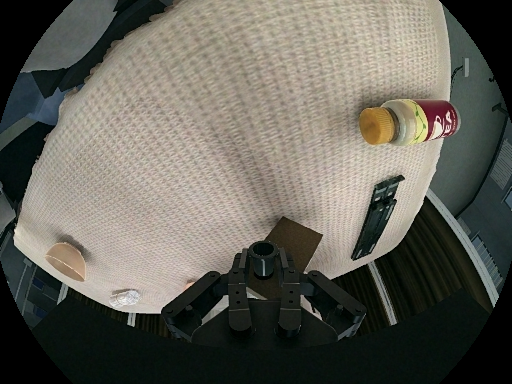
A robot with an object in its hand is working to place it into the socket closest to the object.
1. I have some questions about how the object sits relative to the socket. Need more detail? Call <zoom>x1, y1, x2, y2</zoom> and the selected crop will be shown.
<zoom>200, 220, 300, 320</zoom>
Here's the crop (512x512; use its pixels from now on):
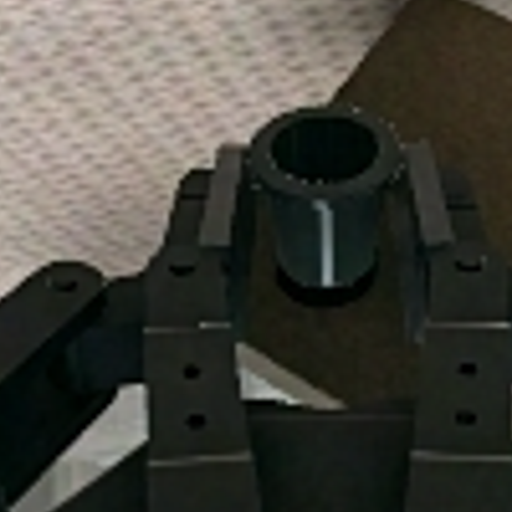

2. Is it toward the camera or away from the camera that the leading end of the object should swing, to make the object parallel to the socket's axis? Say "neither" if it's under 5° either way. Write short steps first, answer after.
Leading end at (326, 256)
30 mm back along its center line: (324, 149)
If it were straight, that would be at (328, 191)
The difference has a component of 47.3 px away from the camera
At about 4.54 px/mm, that's 47.3 / 4.54 = 10.4 mm
Its back end leans asin(10.4 / 30) = 20° that way, so its leading end points toward the camera
So: Away

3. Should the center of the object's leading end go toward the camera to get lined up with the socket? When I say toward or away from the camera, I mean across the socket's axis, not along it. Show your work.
Leading end at (326, 256), socket at (325, 258)
Gap along the axis ≈ 14.2 mm
Pushed straight in, it lands at (326, 281)
Its miss has a component of 22.9 px toward the camera
Scale that way ≈ 3.95 px/mm
Offset = 22.9 / 3.95 = 5.8 mm
So: No

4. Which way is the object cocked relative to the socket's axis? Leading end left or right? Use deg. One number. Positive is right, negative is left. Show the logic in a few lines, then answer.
Leading end at (326, 256)
30 mm back along its center line: (324, 149)
If it were straight, that would be at (328, 191)
The difference has a component of 4.8 px left
At about 5.3 px/mm, that's 4.8 / 5.3 = 0.9 mm
Its back end leans asin(0.9 / 30) = 2° that way, so its leading end points right
So: 2

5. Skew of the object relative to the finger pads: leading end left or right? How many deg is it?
1° right
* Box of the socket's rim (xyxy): [270, 210, 380, 308]
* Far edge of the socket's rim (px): (326, 210)
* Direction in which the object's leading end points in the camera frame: [0.04, 0.93, 0.36]
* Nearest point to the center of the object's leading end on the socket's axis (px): (325, 232)
